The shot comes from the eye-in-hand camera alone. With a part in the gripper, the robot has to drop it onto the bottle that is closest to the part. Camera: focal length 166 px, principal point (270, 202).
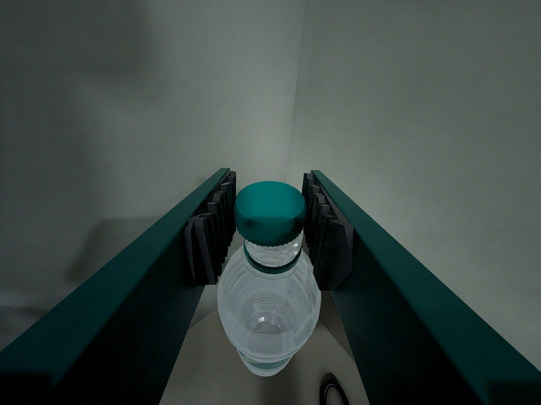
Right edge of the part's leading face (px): (303, 220)
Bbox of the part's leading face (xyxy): [235, 198, 303, 247]
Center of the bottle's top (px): (273, 227)
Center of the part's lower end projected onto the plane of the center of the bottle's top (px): (269, 223)
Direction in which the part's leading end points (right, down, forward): [-0.02, 0.78, 0.62]
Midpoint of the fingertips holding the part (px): (269, 193)
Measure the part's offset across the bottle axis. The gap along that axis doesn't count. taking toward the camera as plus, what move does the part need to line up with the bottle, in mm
+3 mm
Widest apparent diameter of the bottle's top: 60 px
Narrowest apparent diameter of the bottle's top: 46 px
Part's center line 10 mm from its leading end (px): (270, 202)
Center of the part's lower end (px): (269, 218)
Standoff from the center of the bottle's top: 3 mm
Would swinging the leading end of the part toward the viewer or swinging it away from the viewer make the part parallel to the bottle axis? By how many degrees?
3 deg away
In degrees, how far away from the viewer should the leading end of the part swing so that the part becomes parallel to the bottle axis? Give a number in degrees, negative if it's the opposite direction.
3
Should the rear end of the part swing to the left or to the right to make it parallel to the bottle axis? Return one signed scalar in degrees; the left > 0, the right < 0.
-1
